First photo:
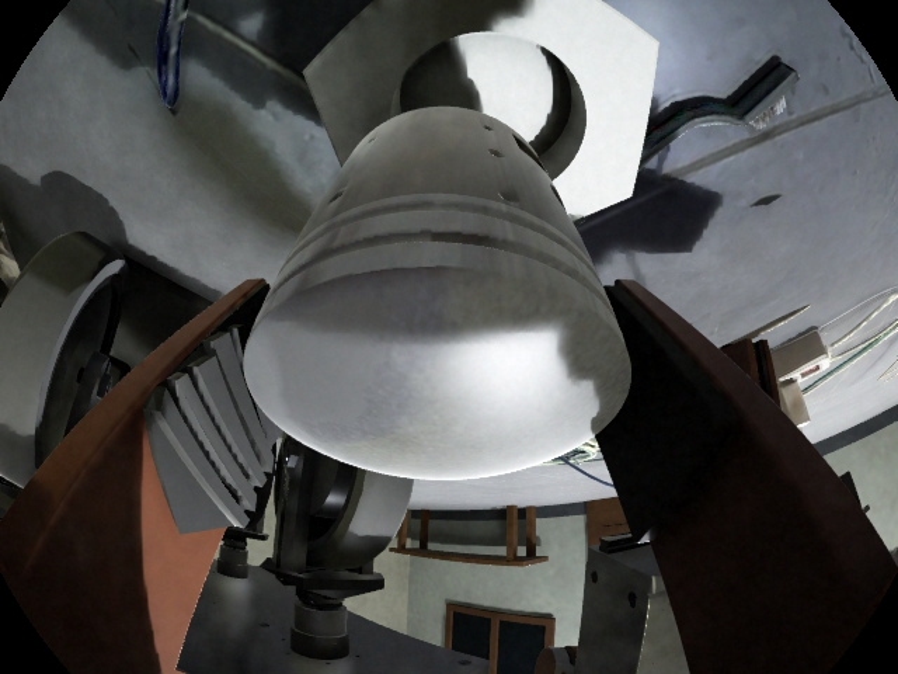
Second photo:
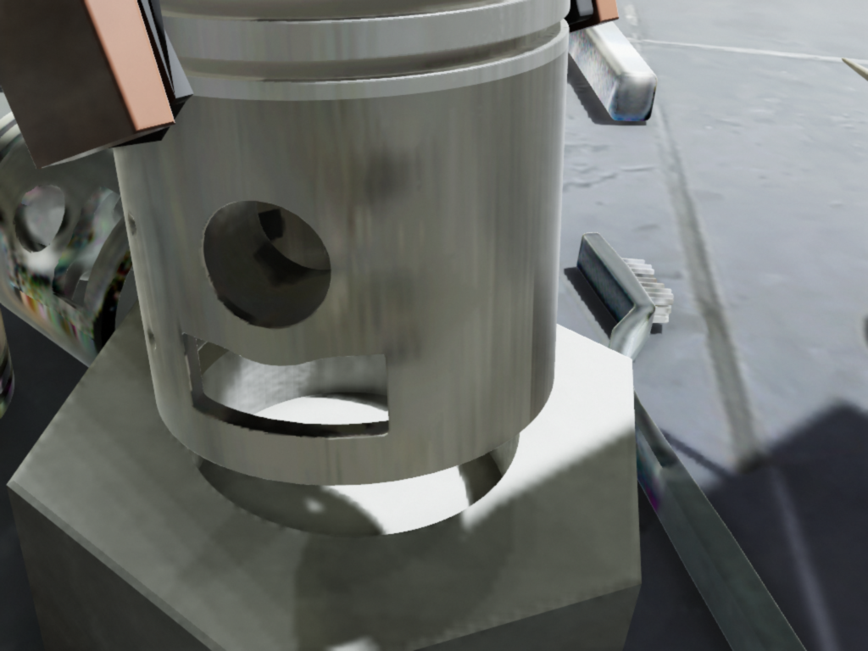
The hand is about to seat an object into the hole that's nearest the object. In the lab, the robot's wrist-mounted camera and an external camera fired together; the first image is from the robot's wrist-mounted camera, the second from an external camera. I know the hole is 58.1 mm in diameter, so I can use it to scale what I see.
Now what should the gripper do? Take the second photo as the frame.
Tilt the object's back end 5 degrees to the right and 8 degrees nearer to the camera, pivoting on its leading end. Shift the object 19.1 mm further from the camera. Then guide it straight in.
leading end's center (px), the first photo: (443, 210)
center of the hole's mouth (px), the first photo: (489, 125)
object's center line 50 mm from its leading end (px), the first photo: (437, 365)
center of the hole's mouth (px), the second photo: (354, 412)
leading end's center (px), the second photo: (357, 369)
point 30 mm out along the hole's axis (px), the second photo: (359, 266)
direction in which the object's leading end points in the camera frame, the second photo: [0.02, 0.89, 0.46]
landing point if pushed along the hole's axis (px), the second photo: (352, 489)
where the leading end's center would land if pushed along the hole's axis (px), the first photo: (447, 164)
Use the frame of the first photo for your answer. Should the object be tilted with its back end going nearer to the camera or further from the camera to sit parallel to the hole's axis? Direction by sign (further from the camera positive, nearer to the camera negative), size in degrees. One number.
+9
